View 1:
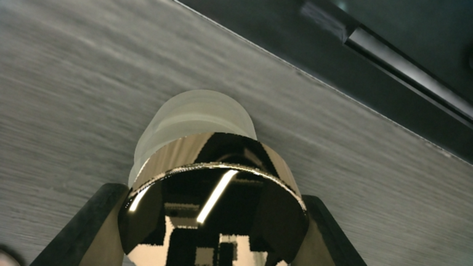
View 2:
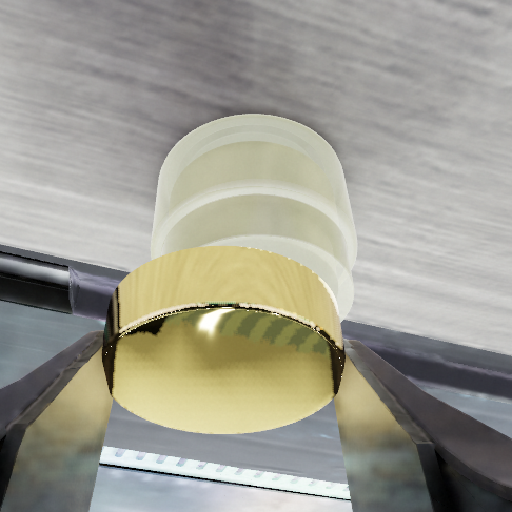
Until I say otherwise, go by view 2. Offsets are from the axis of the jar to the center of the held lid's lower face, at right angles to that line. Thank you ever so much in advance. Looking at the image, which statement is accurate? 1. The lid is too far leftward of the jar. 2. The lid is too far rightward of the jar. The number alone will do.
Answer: 1
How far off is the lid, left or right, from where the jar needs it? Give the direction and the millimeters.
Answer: 7.9 mm left
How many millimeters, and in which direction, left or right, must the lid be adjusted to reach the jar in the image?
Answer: 7.9 mm, right
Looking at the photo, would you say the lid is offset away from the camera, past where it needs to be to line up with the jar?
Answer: Yes
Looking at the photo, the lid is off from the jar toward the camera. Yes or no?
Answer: No
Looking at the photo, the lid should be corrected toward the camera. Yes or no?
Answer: Yes
